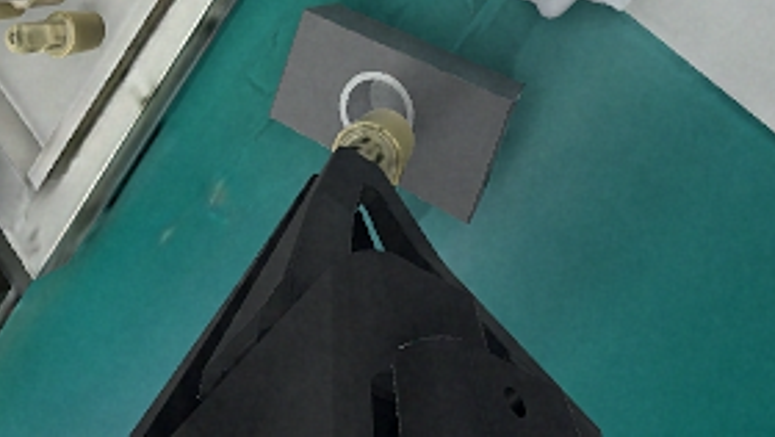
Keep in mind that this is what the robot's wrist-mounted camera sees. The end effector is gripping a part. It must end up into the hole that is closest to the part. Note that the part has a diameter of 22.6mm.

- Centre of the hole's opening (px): (375, 111)
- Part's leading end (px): (385, 137)
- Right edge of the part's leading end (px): (414, 140)
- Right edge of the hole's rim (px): (406, 114)
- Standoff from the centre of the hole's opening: 11.2 mm
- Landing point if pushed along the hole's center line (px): (396, 128)
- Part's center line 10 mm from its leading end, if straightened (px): (374, 146)

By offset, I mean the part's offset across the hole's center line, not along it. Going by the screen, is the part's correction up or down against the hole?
The correction is up on the screen.

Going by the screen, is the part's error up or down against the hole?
The error is down on the screen.
